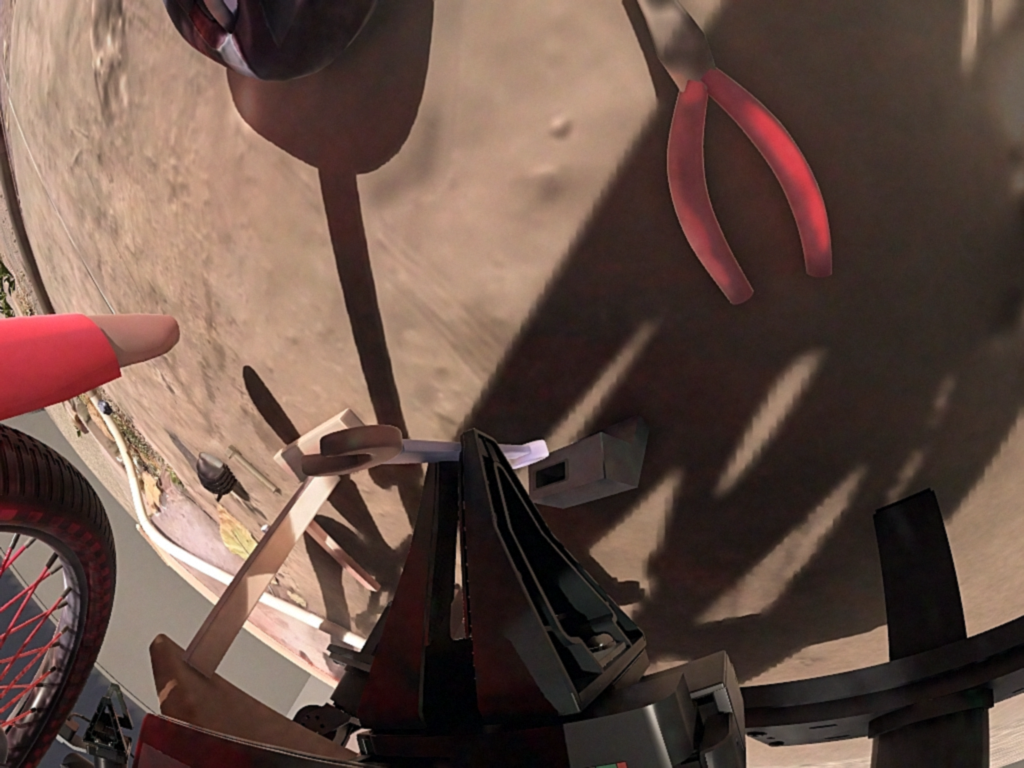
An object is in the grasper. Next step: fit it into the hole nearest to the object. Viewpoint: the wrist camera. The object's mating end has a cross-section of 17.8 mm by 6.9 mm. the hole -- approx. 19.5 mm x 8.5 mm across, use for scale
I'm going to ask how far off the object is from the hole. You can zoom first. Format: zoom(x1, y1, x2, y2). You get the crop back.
zoom(440, 370, 620, 550)
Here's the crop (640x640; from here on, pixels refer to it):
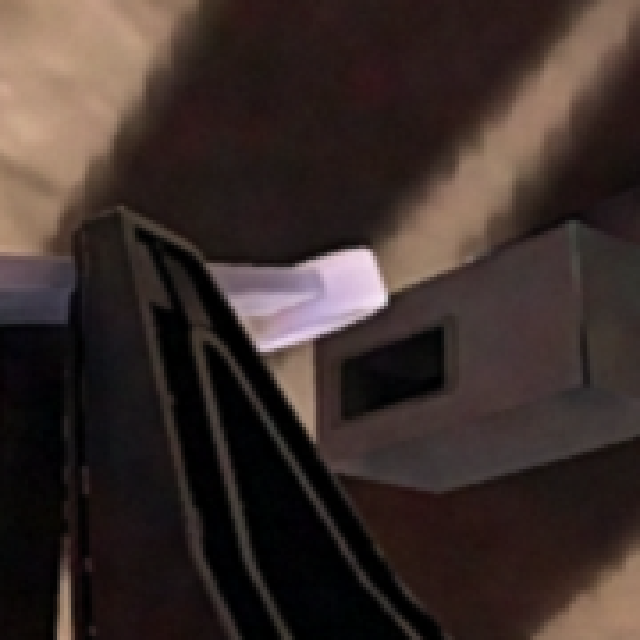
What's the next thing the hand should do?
Tilt the object's rear end 7.0 degrees up in the image and 30.1 degrees away from the camera, pivoting on its leading end. Turn it 7.9 degrees clockwise, as seen from its rear end. Move the object 0.0072 m down in the image and 0.0027 m away from the camera. Then slide it straight in.
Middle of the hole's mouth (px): (391, 374)
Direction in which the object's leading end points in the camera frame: [0.38, 0.14, 0.91]
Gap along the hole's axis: 0.0151 m
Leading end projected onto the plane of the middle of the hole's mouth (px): (420, 325)
